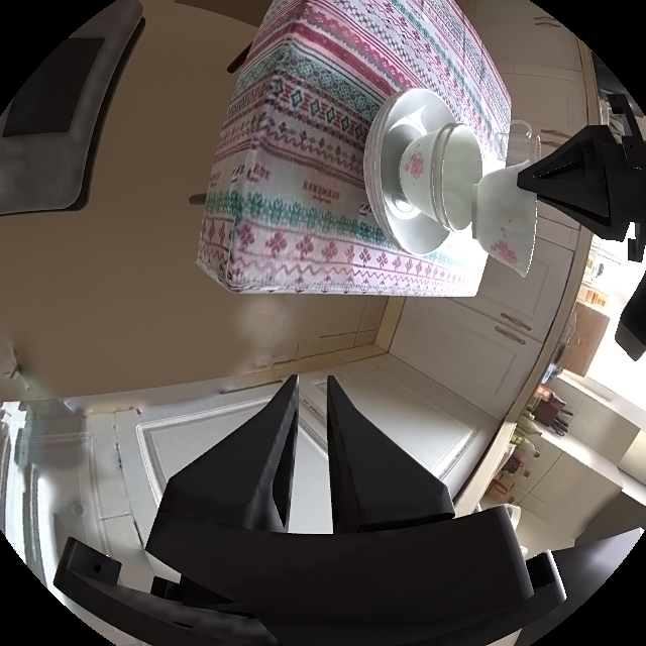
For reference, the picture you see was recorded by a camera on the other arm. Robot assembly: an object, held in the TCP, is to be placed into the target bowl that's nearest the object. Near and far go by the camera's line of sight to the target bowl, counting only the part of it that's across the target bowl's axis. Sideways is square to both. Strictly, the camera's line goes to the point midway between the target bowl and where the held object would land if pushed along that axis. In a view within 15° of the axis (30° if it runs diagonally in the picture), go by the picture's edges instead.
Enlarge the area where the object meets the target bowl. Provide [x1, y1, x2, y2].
[360, 70, 610, 320]
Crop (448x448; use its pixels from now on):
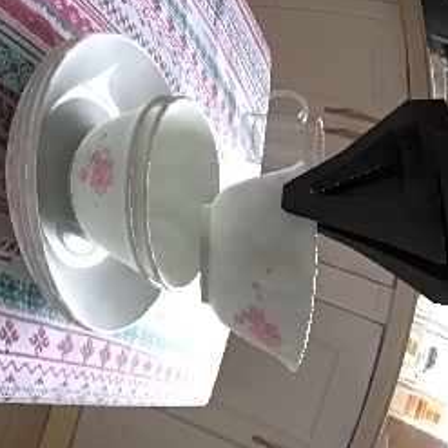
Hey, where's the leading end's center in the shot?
[204, 253]
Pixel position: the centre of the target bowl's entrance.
[189, 196]
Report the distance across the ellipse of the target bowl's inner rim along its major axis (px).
184 px
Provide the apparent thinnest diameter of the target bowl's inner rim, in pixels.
72 px
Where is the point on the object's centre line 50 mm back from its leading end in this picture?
[296, 265]
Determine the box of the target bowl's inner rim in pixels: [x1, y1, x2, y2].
[147, 103, 219, 287]
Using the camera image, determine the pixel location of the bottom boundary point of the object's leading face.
[203, 303]
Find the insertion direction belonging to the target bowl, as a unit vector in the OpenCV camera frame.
[-0.63, -0.39, 0.68]
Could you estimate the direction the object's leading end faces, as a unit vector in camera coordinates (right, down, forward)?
[-0.79, -0.21, 0.57]
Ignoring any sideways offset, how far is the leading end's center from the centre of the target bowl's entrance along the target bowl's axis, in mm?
11.3 mm
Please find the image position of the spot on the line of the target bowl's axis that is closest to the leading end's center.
[209, 199]
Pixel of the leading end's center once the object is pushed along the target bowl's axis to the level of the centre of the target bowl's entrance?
[185, 249]
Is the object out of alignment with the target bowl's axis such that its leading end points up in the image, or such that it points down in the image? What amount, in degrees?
Down, 6.0°
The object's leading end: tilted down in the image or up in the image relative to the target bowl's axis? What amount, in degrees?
Down, 6.0°
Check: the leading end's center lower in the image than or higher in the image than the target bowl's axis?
Lower
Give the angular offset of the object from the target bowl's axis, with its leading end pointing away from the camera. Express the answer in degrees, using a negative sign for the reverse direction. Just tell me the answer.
-14.3
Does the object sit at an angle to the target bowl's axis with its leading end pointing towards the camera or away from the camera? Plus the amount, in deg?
Towards, 14.3°
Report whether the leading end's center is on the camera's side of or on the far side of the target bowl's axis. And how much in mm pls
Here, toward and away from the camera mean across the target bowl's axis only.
Hard to tell from this view: somewhere between 7.0 mm to the camera's side and 5.0 mm to the far side. A closer look or another angle would help.
